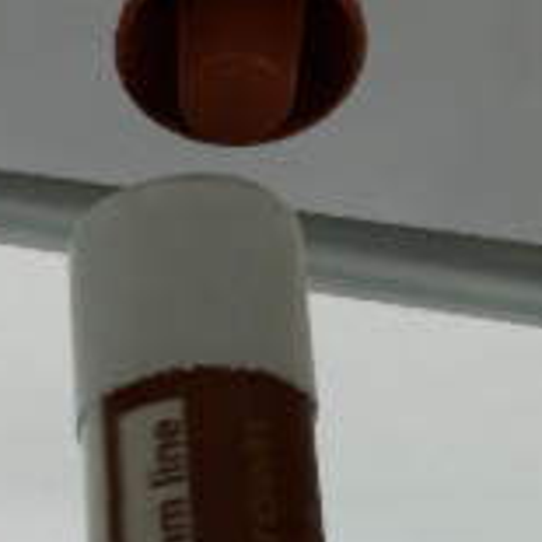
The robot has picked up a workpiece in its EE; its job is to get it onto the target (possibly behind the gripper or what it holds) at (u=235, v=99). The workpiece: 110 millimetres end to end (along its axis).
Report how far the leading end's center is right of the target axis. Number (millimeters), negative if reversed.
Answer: -3.2

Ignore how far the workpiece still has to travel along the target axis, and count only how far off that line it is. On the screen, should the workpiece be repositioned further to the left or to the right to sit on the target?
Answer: It should be repositioned further to the right.

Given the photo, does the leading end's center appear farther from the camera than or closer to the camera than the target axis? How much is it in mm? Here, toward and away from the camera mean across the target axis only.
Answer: 9.5 mm farther

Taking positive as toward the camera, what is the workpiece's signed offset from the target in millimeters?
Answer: -9.5 mm

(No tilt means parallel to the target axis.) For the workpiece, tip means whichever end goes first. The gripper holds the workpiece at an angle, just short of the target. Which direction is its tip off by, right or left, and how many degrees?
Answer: Left, 7 degrees

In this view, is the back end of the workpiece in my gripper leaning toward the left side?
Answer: No

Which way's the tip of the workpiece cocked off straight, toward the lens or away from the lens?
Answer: Toward
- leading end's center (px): (182, 235)
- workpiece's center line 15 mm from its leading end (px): (195, 405)
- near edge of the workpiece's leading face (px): (189, 167)
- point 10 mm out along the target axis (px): (230, 191)
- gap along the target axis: 4.7 mm
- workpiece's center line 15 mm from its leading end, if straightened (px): (171, 377)
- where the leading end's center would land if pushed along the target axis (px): (185, 194)
